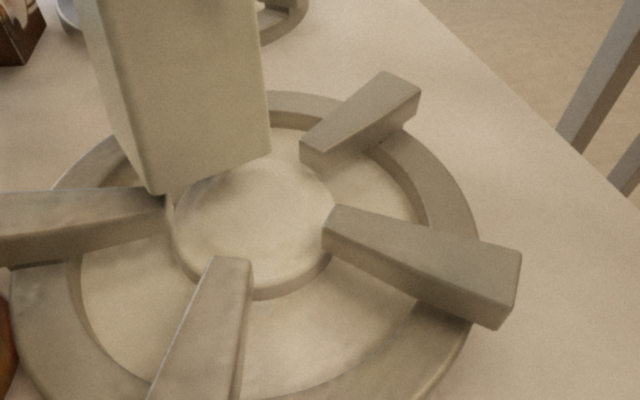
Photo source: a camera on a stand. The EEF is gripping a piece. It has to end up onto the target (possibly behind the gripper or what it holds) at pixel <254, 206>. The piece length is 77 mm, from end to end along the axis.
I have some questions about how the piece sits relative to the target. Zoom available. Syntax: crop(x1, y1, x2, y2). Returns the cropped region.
crop(60, 0, 410, 350)
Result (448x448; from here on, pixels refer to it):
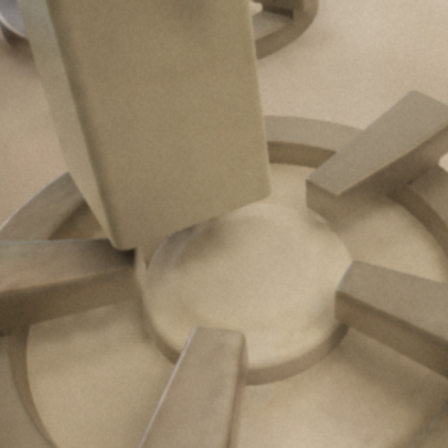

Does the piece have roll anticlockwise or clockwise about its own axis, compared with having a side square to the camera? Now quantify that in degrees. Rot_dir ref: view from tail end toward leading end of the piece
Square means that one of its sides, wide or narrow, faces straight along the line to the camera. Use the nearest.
Anticlockwise, 16°

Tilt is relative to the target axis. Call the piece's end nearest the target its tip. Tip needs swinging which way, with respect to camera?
Away from the camera.

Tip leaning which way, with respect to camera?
Toward the camera.

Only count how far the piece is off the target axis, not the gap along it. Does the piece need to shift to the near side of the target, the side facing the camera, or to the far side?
near

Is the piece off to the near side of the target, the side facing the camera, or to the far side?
far

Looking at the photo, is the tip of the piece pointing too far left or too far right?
It's pointing too far left.

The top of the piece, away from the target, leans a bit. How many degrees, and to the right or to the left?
2° to the right

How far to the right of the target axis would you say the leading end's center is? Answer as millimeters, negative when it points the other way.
-13

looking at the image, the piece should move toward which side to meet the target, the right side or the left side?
the right side

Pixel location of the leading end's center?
(168, 180)

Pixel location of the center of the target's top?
(249, 264)

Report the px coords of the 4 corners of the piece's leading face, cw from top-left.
(64, 166), (206, 123), (276, 195), (118, 255)

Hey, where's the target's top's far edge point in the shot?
(236, 211)

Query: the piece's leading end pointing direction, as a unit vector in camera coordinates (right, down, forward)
[-0.03, 0.72, 0.69]

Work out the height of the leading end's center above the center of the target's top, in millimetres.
16 mm

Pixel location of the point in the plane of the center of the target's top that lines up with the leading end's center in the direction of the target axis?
(181, 233)

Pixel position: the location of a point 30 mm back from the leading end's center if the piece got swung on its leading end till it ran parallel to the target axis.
(134, 47)

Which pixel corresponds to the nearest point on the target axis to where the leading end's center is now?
(242, 212)
